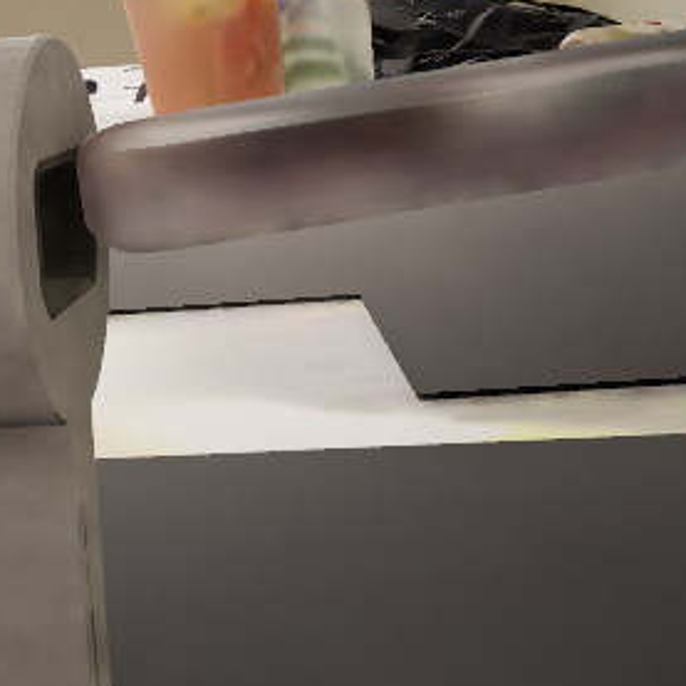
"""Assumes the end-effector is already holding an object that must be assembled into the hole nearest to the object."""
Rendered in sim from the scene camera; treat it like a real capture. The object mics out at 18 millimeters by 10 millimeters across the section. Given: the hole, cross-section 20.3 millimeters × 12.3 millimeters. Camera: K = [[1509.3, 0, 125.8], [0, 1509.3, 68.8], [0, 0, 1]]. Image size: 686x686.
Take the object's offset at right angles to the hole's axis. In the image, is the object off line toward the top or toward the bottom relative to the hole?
Toward the top

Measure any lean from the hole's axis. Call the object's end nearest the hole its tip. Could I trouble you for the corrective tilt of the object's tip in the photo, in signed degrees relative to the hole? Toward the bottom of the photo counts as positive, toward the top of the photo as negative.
-6°

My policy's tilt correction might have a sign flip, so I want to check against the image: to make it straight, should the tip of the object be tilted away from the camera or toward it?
The tip should be tilted away from the camera.

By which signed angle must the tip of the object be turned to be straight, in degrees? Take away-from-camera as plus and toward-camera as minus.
+11°

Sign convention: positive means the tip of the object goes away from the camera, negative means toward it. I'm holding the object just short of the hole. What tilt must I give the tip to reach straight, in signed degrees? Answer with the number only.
11

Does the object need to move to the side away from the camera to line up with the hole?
No

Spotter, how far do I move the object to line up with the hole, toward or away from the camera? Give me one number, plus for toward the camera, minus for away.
+1.6 mm

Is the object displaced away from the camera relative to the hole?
Yes
